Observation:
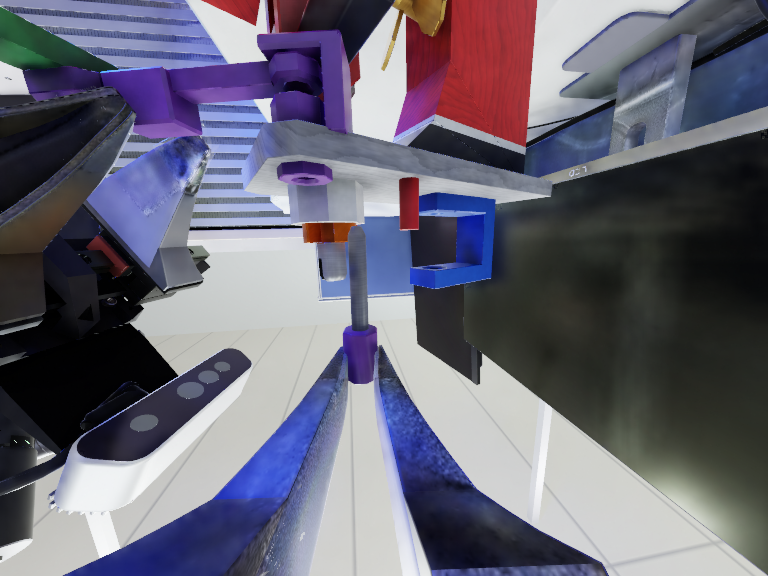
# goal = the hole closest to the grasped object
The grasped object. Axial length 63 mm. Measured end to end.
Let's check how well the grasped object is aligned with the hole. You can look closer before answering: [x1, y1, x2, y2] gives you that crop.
[250, 130, 470, 350]
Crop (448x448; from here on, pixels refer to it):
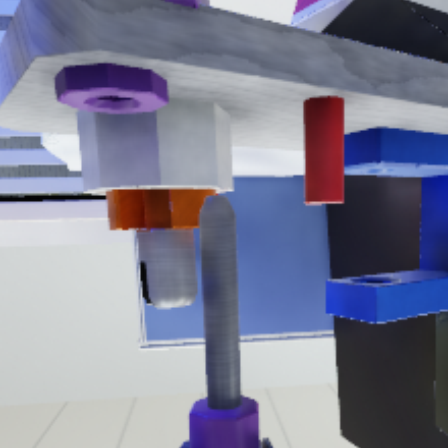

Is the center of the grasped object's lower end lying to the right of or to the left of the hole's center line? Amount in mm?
Right, 17.5 mm

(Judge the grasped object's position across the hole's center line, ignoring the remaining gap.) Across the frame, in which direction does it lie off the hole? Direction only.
right

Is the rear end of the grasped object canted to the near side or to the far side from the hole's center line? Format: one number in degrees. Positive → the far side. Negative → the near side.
-0.2

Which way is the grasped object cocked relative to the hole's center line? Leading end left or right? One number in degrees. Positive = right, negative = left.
0.6
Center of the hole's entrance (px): (113, 102)
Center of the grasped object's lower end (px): (216, 195)
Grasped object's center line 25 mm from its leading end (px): (221, 325)
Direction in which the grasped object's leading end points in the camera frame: [-0.02, -0.98, -0.19]
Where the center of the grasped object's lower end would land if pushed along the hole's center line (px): (212, 101)
